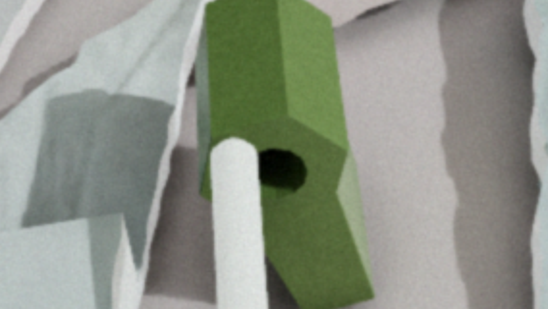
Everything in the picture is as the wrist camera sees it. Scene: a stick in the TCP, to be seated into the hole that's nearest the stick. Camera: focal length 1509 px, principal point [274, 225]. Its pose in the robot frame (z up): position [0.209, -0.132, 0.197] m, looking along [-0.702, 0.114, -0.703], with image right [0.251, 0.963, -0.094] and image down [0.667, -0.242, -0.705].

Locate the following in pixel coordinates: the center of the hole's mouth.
[273, 174]
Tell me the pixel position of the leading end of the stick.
[233, 145]
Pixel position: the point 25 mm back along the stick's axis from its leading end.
[241, 290]
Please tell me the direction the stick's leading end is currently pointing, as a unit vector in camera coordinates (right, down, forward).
[-0.06, -0.84, 0.53]
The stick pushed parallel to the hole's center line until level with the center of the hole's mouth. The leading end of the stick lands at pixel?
[231, 120]
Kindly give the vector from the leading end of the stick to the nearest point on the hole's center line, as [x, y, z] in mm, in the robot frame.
[1.0, 5.2, -11.9]
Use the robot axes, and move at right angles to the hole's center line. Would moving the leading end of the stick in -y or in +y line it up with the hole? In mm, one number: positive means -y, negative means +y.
-5.2
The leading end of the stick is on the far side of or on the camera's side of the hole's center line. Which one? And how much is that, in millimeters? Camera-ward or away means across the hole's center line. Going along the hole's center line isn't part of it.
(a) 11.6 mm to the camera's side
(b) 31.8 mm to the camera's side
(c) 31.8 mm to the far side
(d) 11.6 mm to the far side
a
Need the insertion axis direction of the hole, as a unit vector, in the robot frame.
[-0.98, 0.20, 0.00]
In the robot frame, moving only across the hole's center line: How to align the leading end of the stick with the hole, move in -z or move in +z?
-z
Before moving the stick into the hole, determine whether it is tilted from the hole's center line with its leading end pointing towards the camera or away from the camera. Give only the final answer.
Towards
